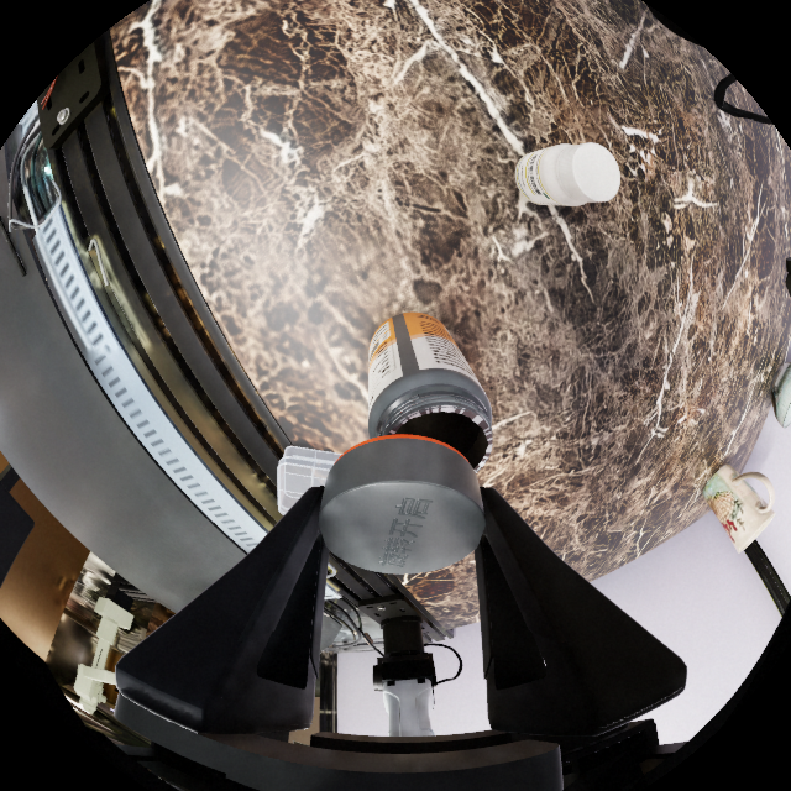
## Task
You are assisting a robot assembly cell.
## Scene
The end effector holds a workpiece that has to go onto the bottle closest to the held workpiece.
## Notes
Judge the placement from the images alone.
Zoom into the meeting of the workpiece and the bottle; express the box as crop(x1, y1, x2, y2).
crop(260, 320, 570, 630)
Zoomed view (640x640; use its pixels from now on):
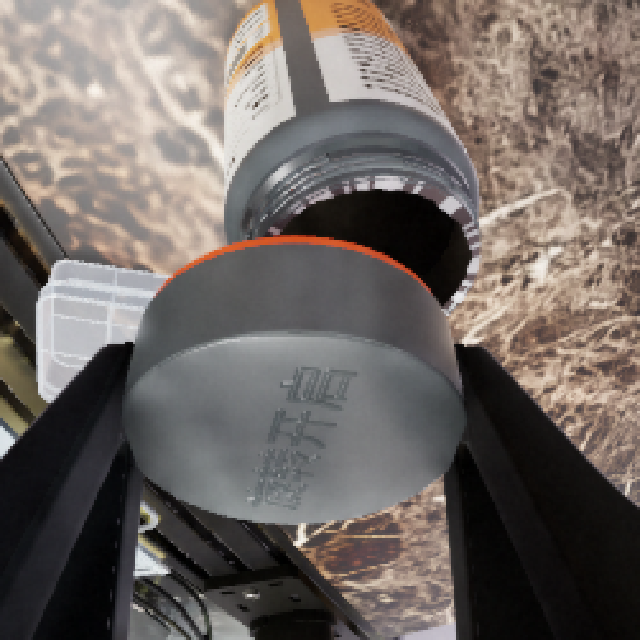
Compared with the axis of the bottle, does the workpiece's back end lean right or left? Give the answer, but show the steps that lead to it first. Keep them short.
Leading end at (293,352)
10 mm back along its center line: (293,401)
If it were straight, that would be at (299,400)
The difference has a component of 5.4 px left
At about 6.56 px/mm, that's 5.4 / 6.56 = 0.8 mm
Its back end leans asin(0.8 / 10) = 5° that way, so its leading end points right
=> Left
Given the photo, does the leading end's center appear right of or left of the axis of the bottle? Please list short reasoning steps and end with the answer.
Leading end at (293,352), bottle at (368,274)
Gap along the axis ≈ 17.1 mm
Pushed straight on, it lands at (286,283)
Its miss has a component of 82.6 px left
Scale that way ≈ 5.48 px/mm
Offset = 82.6 / 5.48 = 15.1 mm
=> Left
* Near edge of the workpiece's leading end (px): (265,236)
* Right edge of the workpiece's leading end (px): (445,332)
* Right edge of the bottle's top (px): (483,251)
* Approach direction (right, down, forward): [-0.07, -0.52, 0.85]
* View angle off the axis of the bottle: 43°
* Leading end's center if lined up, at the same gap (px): (385,342)
